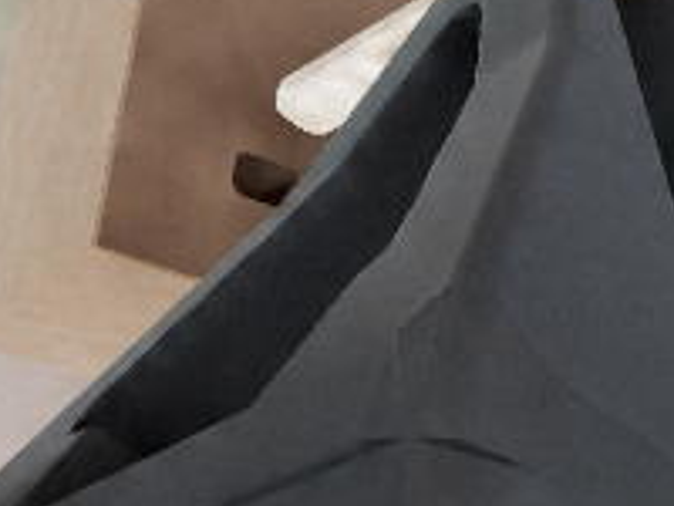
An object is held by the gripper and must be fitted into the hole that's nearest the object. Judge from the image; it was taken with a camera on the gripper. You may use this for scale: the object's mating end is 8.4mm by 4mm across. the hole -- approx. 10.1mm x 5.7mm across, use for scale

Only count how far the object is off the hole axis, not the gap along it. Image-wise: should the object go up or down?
Down
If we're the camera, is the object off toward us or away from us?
away from us
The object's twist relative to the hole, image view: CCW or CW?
CW
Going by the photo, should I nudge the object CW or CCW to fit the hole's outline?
Nudge it 16.7° CCW.
